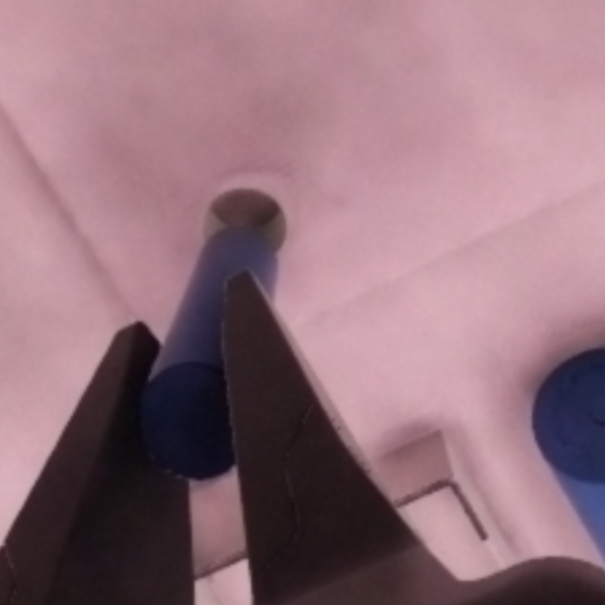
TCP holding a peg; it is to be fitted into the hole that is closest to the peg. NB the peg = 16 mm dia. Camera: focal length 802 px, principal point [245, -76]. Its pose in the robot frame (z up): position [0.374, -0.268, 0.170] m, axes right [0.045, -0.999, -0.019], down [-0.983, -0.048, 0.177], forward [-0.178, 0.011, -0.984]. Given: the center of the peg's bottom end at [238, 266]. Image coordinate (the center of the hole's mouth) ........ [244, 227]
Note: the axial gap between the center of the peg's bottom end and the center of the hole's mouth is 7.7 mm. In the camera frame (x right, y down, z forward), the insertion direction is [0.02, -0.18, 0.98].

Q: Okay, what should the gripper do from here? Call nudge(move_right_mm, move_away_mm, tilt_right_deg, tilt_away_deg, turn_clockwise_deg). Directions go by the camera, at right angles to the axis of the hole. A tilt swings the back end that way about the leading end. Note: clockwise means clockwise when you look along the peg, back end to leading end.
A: nudge(0.8, -3.7, 5, 10, 0)
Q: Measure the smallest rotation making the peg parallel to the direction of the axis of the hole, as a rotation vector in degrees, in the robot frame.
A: [6, -10, 0]
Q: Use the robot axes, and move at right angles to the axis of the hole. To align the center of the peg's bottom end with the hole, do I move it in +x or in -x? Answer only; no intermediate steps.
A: +x
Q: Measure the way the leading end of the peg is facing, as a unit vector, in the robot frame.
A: [-0.18, -0.10, -0.98]
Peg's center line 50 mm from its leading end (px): [195, 423]
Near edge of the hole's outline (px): [245, 188]
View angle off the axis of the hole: 31°
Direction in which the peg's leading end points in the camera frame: [0.11, 0.00, 0.99]
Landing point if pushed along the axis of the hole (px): [239, 243]
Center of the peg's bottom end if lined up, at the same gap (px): [243, 249]
